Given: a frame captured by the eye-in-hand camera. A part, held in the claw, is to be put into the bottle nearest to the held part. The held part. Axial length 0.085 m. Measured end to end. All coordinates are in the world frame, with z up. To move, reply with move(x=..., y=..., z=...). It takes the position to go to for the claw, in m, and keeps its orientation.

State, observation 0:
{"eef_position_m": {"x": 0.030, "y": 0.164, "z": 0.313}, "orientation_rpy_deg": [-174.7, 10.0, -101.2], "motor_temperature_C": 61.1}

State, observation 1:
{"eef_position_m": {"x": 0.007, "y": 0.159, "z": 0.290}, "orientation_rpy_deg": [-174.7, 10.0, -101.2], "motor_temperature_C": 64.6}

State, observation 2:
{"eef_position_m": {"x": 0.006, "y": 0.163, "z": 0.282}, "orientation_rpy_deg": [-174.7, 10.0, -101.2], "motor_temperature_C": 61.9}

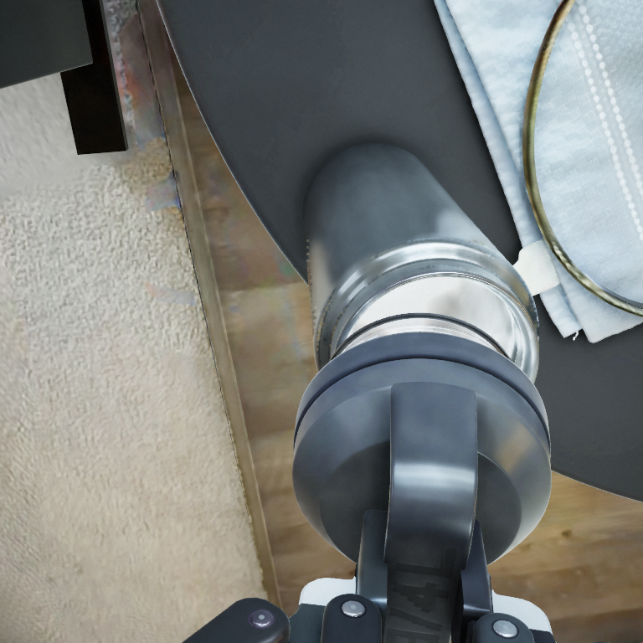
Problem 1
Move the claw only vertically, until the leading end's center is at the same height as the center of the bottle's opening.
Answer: move(x=0.006, y=0.163, z=0.273)
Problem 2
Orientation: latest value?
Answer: [-174.7, 10.0, -101.2]
